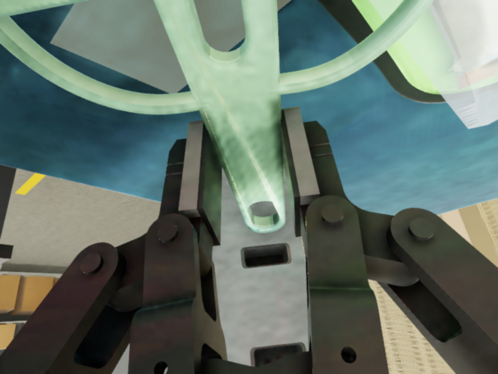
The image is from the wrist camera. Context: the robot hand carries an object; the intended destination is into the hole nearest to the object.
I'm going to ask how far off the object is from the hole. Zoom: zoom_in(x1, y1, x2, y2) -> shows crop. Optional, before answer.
zoom_in(170, 160, 380, 370)
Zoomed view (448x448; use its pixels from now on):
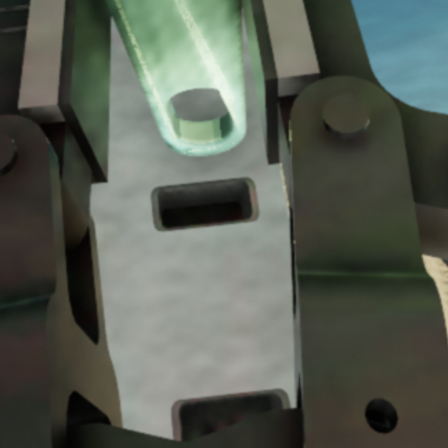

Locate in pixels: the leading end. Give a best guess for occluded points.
(205, 144)

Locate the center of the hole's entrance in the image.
(204, 203)

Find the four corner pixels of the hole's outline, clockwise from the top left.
(156, 189), (247, 179), (253, 218), (160, 228)

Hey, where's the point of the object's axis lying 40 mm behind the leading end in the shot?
(187, 35)

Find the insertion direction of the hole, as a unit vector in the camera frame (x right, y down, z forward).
[0.02, 0.42, 0.91]

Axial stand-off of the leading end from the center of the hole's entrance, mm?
Hard to tell when looking along the axis: probably 10 to 28 mm. A look from the side would settle it.

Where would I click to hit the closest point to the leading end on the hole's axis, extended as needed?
(206, 190)

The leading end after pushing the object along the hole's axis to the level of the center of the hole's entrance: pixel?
(204, 160)

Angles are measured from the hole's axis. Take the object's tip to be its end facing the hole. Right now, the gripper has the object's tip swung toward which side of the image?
Right

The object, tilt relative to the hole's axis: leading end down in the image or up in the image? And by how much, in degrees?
down, 13 degrees

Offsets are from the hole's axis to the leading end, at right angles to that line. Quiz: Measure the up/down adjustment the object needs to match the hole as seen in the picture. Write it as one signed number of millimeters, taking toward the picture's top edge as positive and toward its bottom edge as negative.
-11 mm

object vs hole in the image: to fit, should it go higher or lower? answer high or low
low

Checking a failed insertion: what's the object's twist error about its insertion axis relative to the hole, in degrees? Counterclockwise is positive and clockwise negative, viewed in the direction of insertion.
-2°

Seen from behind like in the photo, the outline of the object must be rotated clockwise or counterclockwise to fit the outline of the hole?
counterclockwise

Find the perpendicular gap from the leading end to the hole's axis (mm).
11 mm
